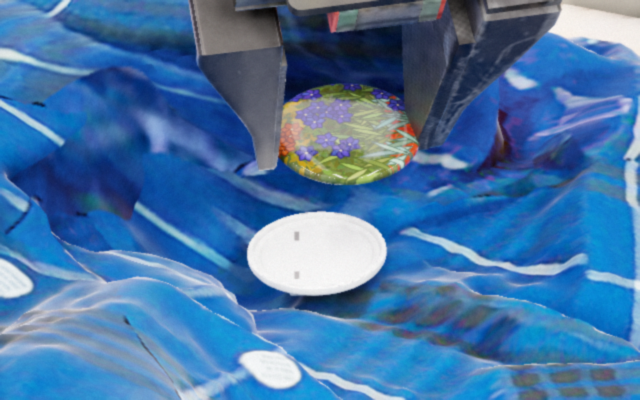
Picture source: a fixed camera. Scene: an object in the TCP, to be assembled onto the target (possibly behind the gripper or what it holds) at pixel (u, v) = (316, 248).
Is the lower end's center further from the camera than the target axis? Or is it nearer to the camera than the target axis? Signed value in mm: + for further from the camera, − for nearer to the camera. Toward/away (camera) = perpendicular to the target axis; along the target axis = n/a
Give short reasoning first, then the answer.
Lower end at [345, 136], target at [316, 248]
Gap along the axis ≈ 37.0 mm
Pushed straight on, it lands at [350, 243]
Its miss has a component of 3.6 px further from the camera
Scale that way ≈ 1.85 px/mm
Offset = 3.6 / 1.85 = 1.9 mm
Final answer: +1.9
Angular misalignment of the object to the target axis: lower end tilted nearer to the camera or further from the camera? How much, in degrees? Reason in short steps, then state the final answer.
If it were straight, the object would be seen about 60° from end-on
It's seen about 50° from end-on
Its back end leans 60 - 50 = 10° nearer to the camera, so its lower end points further from the camera
Final answer: Further, 10 degrees
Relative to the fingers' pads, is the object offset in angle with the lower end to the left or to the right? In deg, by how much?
0 degrees
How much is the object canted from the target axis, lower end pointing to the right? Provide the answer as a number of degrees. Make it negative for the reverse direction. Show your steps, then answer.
Lower end at [345, 136]
10 mm back along its center line: [346, 109]
If it were straight, that would be at [344, 106]
The difference has a component of 1.3 px to the right
At about 3.49 px/mm, that's 1.3 / 3.49 = 0.4 mm
Its back end leans asin(0.4 / 10) = 2° that way, so its lower end points to the left
Final answer: -2
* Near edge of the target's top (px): [318, 288]
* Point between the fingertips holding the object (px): [340, 114]
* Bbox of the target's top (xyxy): [246, 210, 386, 288]
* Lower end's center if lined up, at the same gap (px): [310, 141]
